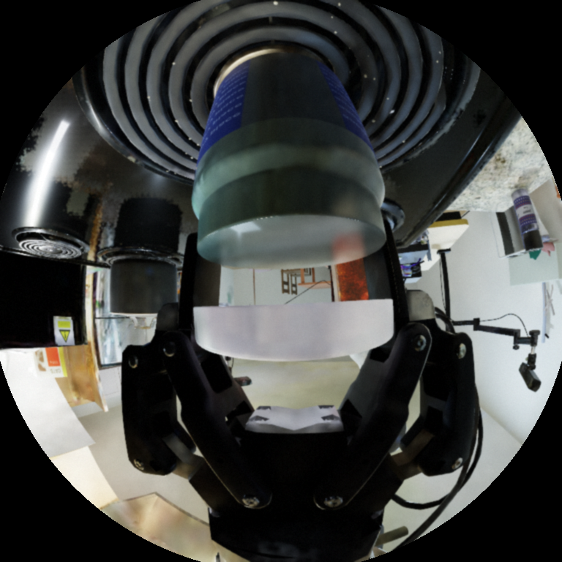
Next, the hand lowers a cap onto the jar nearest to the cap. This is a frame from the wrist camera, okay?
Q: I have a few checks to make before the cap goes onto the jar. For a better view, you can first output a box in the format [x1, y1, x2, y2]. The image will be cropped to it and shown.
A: [150, 110, 460, 420]
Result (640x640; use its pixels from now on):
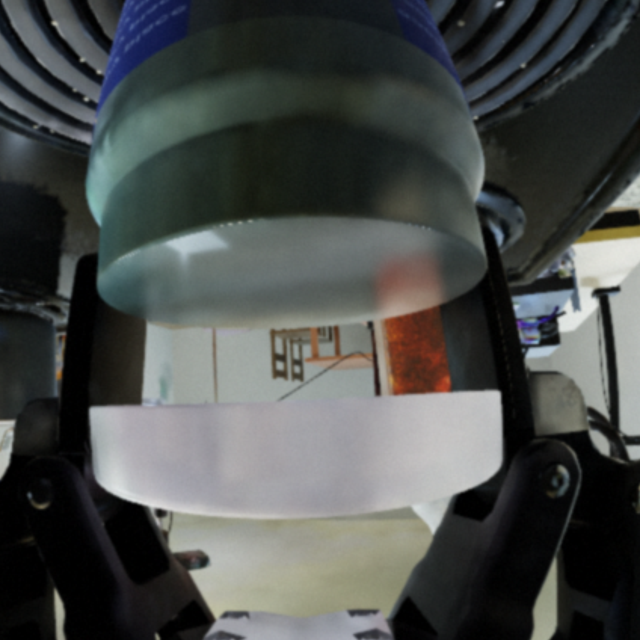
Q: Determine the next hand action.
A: Move the cap 7.4 mm toward the viewer. Then push it straight on.
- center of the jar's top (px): (291, 298)
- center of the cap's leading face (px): (293, 402)
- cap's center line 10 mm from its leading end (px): (294, 461)
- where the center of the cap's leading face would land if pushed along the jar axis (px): (289, 308)
